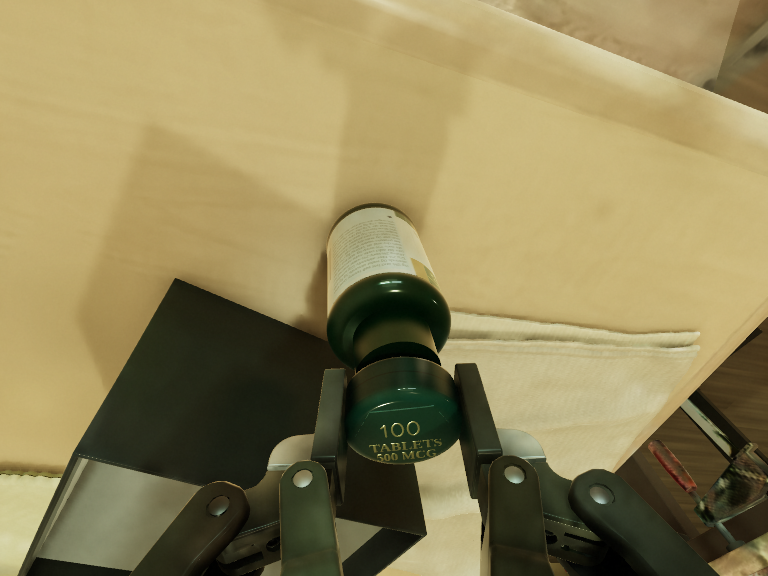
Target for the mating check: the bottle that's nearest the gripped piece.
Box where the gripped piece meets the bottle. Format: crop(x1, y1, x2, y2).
crop(320, 310, 490, 480)
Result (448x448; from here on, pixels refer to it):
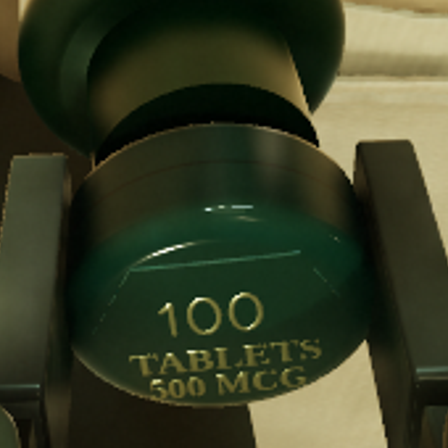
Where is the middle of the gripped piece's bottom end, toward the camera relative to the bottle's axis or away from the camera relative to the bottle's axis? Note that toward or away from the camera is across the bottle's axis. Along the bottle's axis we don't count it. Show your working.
Leading end at (212, 223), bottle at (207, 170)
Gap along the axis ≈ 3.9 mm
Pushed straight on, it lands at (208, 201)
Its miss has a component of 31.0 px away from the camera
Scale that way ≈ 5.12 px/mm
Offset = 31.0 / 5.12 = 6.1 mm
So: Away
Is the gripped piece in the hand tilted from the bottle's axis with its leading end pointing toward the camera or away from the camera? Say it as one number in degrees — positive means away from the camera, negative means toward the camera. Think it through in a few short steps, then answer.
Leading end at (212, 223)
10 mm back along its center line: (218, 286)
If it were straight, that would be at (224, 284)
The difference has a component of 1.2 px away from the camera
At about 5.07 px/mm, that's 1.2 / 5.07 = 0.2 mm
Its rear end leans asin(0.2 / 10) = 1° that way, so its leading end points toward the camera
So: -1
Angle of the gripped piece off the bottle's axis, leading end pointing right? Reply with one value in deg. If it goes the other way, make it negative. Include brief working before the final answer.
Leading end at (212, 223)
10 mm back along its center line: (218, 286)
If it were straight, that would be at (224, 284)
The difference has a component of 6.1 px left
At about 7.91 px/mm, that's 6.1 / 7.91 = 0.8 mm
Its rear end leans asin(0.8 / 10) = 5° that way, so its leading end points right
So: 5
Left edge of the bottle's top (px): (94, 192)
